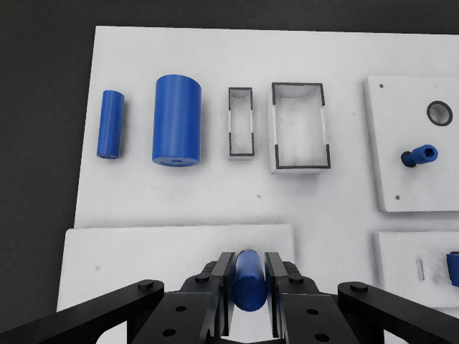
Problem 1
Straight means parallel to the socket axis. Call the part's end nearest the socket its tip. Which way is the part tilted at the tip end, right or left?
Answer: Right
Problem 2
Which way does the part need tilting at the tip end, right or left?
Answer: Left
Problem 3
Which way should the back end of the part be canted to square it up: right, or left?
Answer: It should be canted right.
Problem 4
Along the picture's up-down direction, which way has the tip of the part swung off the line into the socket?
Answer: Upward
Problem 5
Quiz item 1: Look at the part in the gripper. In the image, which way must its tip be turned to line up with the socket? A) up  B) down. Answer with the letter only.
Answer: B
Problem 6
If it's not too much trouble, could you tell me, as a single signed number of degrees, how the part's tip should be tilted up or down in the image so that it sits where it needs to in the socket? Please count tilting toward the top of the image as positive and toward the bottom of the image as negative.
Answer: -5°
